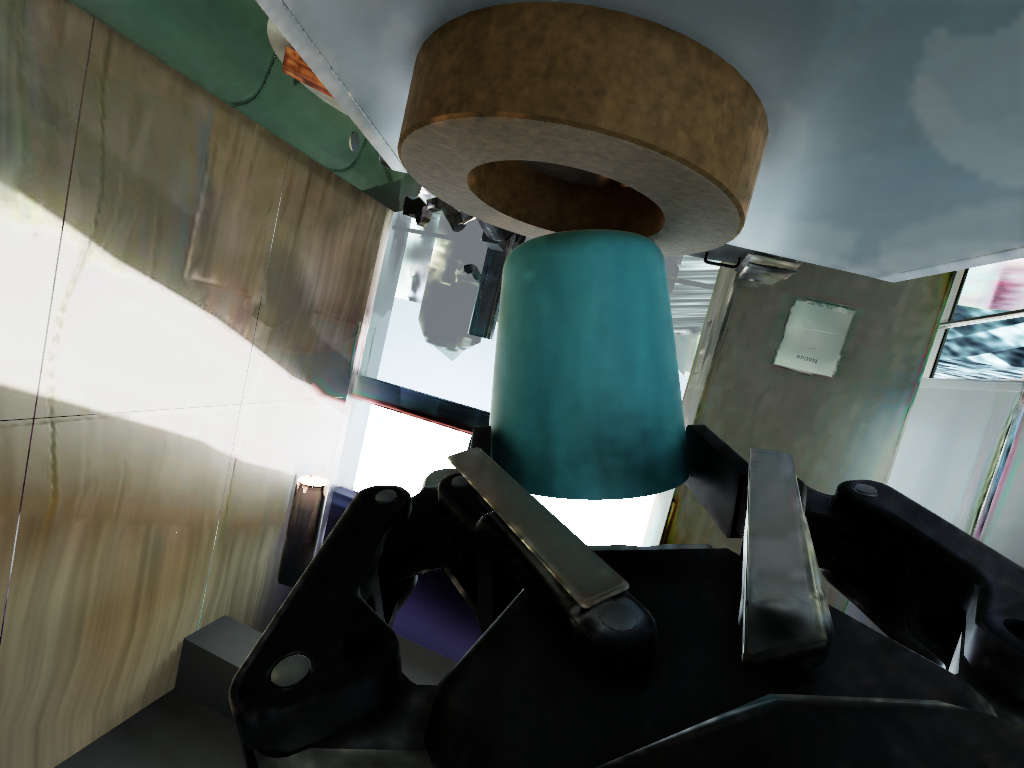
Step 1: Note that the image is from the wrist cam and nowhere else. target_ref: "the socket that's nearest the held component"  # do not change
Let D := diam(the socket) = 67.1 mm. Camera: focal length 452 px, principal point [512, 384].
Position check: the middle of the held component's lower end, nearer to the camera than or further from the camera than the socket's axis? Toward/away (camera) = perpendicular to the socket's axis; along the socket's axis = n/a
Further

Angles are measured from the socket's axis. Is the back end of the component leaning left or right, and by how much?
Right, 15.0°

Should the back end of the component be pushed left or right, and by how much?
Left, 15.0°

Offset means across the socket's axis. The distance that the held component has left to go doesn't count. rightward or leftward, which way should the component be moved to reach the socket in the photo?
leftward

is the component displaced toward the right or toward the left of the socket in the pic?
toward the right
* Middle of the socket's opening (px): [564, 207]
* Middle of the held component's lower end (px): [581, 242]
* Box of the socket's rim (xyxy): [466, 160, 665, 240]
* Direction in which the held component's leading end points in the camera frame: [-0.03, -1.00, -0.09]
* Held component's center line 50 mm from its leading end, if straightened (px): [548, 374]
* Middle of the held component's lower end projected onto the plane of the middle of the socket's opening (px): [585, 224]
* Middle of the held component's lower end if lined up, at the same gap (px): [559, 226]
